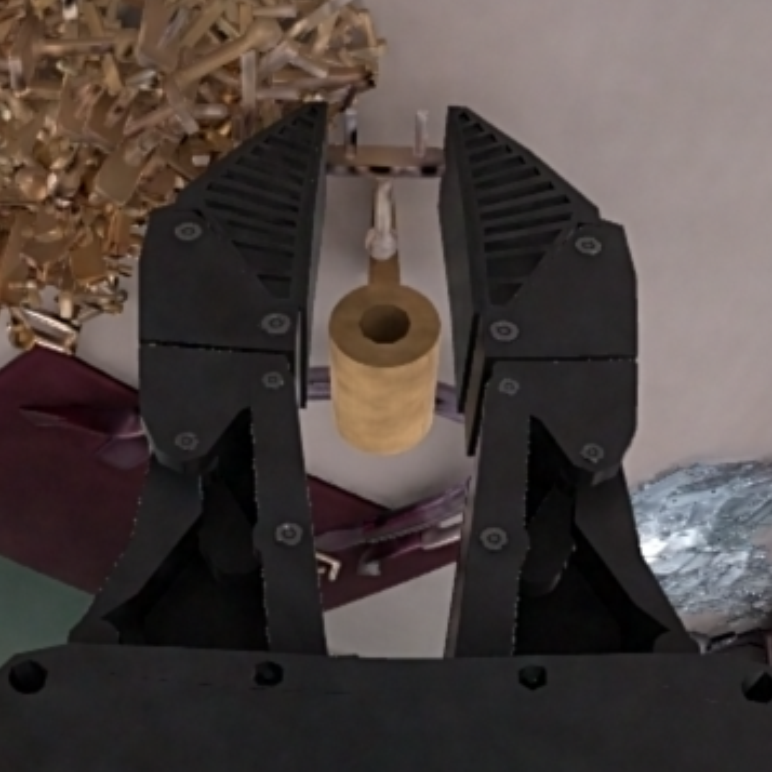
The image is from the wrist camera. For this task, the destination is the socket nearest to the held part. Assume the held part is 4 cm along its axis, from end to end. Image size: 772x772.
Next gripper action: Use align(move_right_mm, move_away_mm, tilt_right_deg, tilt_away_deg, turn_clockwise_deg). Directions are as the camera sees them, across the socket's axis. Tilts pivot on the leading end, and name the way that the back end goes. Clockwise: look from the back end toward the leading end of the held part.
align(1.0, -18.1, -1, -6, 0)

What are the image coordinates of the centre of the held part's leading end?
(381, 254)

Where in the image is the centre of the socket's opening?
(384, 323)

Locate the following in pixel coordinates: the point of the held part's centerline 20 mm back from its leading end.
(384, 187)

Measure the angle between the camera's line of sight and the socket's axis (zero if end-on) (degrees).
38.6 deg

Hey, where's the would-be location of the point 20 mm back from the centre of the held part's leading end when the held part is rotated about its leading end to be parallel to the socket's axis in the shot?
(382, 193)

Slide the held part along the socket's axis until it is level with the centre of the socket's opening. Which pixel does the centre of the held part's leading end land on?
(381, 264)
